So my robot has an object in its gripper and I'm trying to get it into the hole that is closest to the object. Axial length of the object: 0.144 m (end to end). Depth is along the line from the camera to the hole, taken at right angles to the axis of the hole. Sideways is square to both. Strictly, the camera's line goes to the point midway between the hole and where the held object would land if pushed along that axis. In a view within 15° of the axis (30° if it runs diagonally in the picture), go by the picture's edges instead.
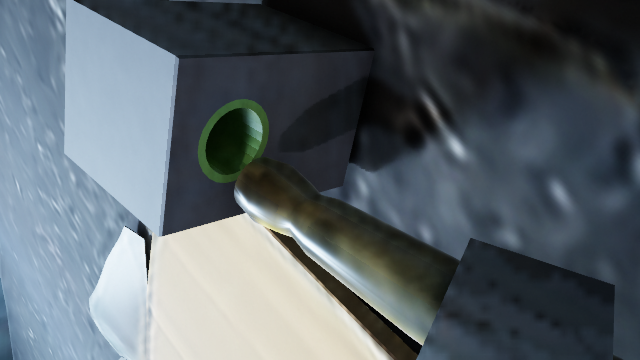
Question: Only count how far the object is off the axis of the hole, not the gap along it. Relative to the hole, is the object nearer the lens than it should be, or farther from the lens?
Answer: Farther

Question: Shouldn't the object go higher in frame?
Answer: Yes

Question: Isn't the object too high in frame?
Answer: No

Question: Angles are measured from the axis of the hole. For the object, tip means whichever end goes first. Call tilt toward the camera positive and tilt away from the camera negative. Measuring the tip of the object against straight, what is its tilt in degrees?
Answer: +4°
